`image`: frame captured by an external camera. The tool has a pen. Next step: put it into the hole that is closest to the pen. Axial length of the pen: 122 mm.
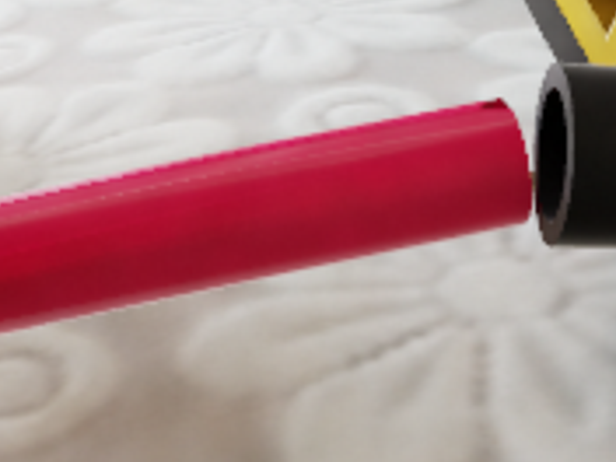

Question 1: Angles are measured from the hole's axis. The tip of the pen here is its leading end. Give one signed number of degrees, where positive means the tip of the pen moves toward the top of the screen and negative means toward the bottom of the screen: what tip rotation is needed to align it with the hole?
-13
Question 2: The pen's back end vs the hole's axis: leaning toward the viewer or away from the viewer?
toward
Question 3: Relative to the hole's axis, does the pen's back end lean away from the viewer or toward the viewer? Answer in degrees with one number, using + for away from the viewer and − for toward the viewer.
-4
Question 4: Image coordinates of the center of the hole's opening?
(551, 154)
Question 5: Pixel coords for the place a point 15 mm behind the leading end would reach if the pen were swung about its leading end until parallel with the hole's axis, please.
(254, 153)
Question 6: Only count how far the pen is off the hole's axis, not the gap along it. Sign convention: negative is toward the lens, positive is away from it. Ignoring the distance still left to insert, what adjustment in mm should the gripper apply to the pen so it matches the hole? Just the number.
-2.1
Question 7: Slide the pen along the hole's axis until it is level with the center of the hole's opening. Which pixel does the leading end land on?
(543, 162)
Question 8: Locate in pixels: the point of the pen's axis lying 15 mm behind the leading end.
(259, 212)
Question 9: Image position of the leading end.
(511, 161)
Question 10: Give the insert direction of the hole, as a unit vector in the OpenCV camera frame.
[0.99, 0.02, 0.13]
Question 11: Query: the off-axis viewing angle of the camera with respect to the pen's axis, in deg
75
